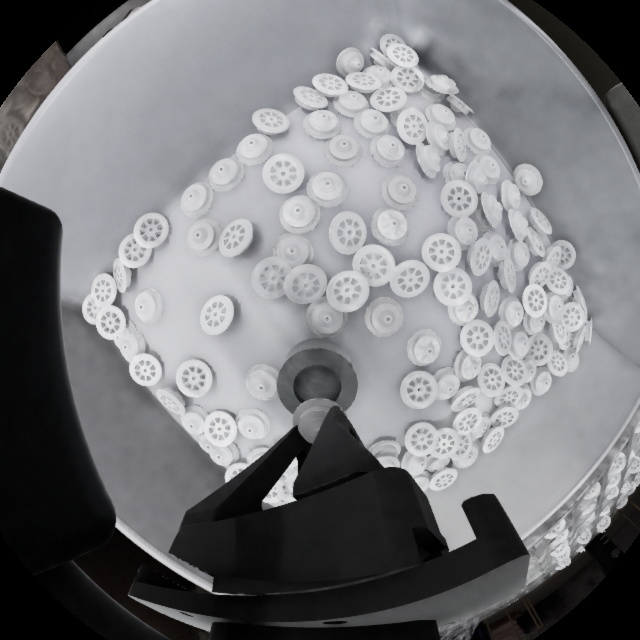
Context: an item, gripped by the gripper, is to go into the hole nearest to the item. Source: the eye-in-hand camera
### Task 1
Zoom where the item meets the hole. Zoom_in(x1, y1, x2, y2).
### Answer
zoom_in(260, 340, 380, 460)
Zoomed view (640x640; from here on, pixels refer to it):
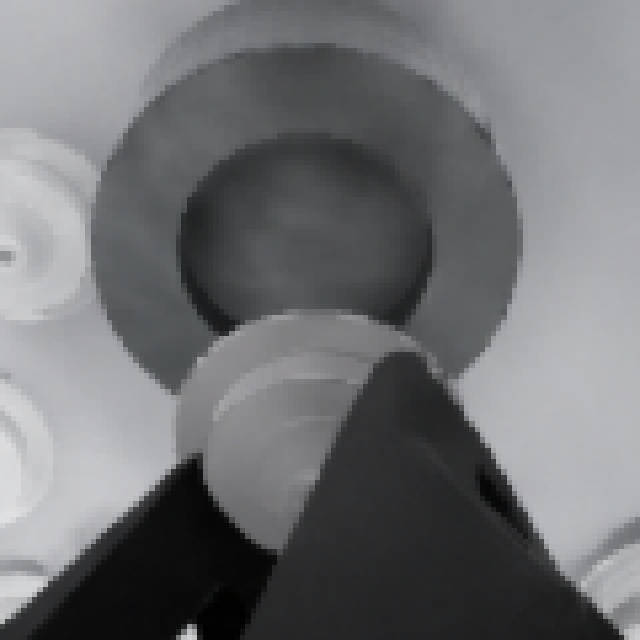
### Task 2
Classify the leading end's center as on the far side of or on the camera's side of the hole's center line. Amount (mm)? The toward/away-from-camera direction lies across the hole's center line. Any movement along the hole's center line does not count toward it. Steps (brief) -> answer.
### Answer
Leading end at [319, 431], hole at [305, 254]
Gap along the axis ≈ 30.1 mm
Pushed straight in, it lands at [318, 302]
Its miss has a component of 48.6 px away from the camera
Scale that way ≈ 7.79 px/mm
Offset = 48.6 / 7.79 = 6.2 mm
So: far side, 6.2 mm
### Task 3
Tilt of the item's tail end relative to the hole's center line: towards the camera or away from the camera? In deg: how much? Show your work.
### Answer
Leading end at [319, 431]
10 mm back along its center line: [314, 489]
If it were straight, that would be at [320, 485]
The difference has a component of 3.4 px away from the camera
At about 9.04 px/mm, that's 3.4 / 9.04 = 0.4 mm
Its tail end leans asin(0.4 / 10) = 2° that way, so its leading end points towards the camera
So: away, 2 deg
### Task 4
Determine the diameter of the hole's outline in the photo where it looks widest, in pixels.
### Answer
255 px
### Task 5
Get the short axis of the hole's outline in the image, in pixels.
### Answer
231 px
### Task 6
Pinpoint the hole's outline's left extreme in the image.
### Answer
[177, 253]
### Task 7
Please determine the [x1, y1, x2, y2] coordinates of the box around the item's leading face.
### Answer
[174, 304, 466, 545]
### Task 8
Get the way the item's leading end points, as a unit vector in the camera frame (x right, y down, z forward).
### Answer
[0.04, -0.19, 0.98]
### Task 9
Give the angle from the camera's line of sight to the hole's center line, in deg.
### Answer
23 deg
